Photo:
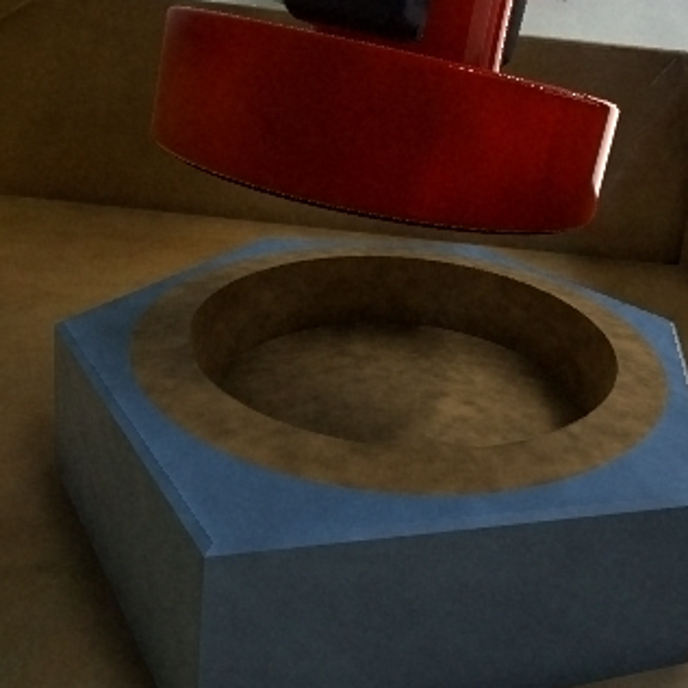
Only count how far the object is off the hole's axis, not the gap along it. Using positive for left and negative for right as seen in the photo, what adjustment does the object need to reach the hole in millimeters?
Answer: -7.7 mm

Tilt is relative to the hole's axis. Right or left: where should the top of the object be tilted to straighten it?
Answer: left
